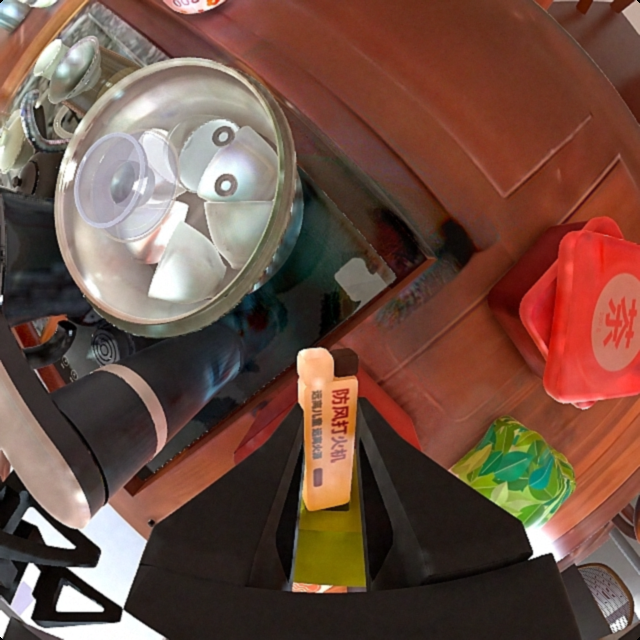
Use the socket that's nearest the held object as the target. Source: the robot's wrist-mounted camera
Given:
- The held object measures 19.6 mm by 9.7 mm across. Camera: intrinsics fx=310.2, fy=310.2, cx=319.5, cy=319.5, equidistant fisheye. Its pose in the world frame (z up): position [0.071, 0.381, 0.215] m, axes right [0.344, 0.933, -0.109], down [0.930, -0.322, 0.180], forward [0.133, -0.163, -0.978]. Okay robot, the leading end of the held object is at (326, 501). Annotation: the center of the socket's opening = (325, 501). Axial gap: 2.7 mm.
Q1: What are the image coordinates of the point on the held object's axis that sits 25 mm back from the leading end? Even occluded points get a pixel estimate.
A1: (326, 461)

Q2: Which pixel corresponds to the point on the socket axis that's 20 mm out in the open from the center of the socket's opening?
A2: (325, 468)

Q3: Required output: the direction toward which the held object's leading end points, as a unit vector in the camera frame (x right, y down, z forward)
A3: [0.00, 0.96, 0.27]

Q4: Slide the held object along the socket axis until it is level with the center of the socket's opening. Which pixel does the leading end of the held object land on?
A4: (326, 505)

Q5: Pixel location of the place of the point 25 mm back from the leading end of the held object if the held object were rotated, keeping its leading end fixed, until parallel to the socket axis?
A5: (325, 457)

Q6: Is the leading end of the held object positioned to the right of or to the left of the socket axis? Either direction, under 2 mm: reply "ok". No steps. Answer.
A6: ok

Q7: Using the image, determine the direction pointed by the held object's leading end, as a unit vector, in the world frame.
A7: [0.93, -0.35, -0.09]

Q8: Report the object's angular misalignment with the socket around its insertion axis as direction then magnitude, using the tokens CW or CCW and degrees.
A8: CCW 22

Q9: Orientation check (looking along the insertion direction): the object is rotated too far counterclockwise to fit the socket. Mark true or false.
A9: True

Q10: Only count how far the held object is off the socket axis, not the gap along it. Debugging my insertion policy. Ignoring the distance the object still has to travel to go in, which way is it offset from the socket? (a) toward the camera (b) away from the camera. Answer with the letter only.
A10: a

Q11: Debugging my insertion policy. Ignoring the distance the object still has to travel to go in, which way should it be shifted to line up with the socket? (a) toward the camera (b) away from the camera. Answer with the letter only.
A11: b

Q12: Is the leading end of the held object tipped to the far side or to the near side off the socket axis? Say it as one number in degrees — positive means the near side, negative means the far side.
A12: -5

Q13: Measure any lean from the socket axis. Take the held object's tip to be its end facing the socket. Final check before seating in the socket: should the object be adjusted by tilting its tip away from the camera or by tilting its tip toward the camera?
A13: It should be adjusted by tilting its tip 5° toward the camera.

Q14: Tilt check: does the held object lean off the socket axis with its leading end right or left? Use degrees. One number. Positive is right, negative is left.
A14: -1

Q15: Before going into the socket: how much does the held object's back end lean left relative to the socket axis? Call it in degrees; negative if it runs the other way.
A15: -1

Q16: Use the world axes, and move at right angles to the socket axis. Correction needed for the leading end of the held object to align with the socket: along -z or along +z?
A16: -z

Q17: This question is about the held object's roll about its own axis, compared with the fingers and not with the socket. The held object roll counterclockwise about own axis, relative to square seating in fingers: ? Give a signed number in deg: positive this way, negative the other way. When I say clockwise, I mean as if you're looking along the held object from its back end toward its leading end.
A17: 17

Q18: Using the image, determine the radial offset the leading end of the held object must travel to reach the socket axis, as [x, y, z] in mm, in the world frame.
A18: [-0.1, -0.4, -2.8]
